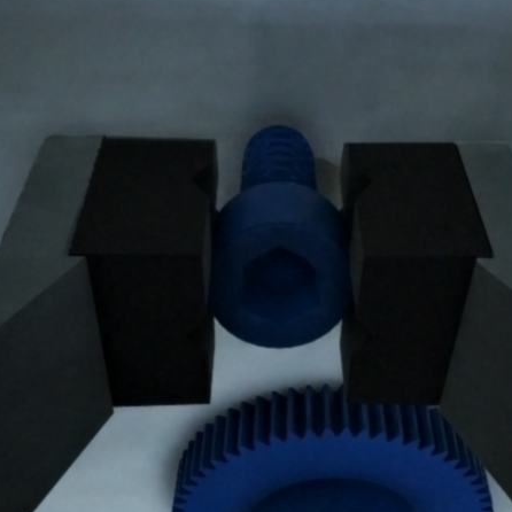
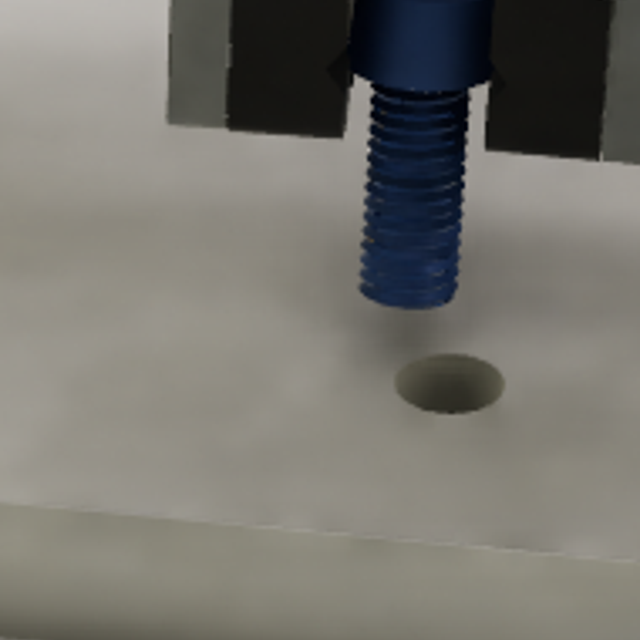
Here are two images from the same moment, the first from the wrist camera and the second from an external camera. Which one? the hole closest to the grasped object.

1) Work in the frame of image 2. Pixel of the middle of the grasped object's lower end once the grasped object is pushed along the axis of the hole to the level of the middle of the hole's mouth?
(406, 333)
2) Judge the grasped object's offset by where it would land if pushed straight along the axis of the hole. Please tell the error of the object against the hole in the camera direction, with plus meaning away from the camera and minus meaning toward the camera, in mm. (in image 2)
+7.3 mm
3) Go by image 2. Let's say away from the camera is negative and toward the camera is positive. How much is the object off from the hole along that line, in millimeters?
-7.3 mm
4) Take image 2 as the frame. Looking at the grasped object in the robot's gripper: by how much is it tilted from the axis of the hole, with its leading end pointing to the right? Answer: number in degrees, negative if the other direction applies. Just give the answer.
-2
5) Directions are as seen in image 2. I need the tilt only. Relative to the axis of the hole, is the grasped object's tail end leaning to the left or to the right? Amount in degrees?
Right, 2 degrees
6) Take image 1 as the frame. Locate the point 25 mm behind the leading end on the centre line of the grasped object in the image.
(279, 271)
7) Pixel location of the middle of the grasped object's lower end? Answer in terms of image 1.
(278, 158)
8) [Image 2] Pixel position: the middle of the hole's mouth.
(449, 382)
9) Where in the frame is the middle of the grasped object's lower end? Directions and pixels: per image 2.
(407, 293)
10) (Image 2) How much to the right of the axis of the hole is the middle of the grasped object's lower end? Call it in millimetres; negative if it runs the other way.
-3.6
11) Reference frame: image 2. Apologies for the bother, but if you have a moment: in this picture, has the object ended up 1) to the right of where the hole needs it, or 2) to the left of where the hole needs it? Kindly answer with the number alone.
2
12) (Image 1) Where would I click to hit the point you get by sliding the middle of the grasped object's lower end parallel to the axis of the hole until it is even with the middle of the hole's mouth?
(279, 140)
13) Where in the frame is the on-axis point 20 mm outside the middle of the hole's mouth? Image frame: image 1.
(313, 301)
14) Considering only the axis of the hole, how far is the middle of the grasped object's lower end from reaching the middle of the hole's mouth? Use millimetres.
3.9 mm
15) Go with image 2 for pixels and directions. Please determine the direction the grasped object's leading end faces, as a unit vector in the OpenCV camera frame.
[-0.03, 0.91, 0.42]
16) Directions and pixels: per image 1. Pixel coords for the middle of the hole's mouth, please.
(310, 187)
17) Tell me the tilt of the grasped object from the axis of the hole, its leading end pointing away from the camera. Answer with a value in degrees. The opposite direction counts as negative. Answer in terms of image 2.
-11
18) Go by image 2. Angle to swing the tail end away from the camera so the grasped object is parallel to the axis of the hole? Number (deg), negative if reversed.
-11
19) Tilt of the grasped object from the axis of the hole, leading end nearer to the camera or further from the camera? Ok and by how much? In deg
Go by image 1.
Further, 11 degrees
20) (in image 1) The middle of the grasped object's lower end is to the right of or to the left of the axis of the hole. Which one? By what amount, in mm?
Left, 3.9 mm
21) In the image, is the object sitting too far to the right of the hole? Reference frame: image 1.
No
